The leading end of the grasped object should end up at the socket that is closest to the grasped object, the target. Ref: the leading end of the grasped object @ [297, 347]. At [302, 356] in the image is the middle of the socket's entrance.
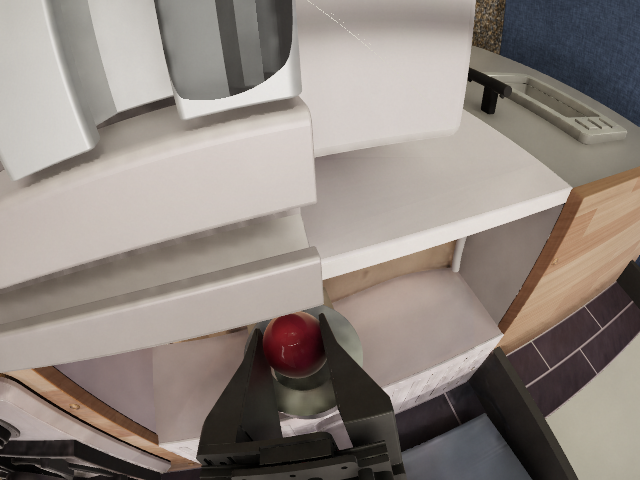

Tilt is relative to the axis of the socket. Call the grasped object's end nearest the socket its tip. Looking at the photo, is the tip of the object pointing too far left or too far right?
It's pointing too far right.
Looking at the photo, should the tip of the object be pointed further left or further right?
It should be pointed further left.
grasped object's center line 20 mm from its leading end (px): [293, 339]
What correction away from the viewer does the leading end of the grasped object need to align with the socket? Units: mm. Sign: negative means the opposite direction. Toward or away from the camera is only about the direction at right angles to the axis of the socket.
-5.7
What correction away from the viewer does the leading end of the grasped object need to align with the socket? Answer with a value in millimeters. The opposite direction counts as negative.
-5.7
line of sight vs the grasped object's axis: 16°
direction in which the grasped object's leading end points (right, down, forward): [0.06, 0.55, 0.83]
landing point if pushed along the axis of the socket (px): [297, 348]
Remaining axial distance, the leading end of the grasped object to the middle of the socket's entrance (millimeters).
Can't tell exactly when looking along the axis: probably 0 to 11 mm. A look from the side would settle it.
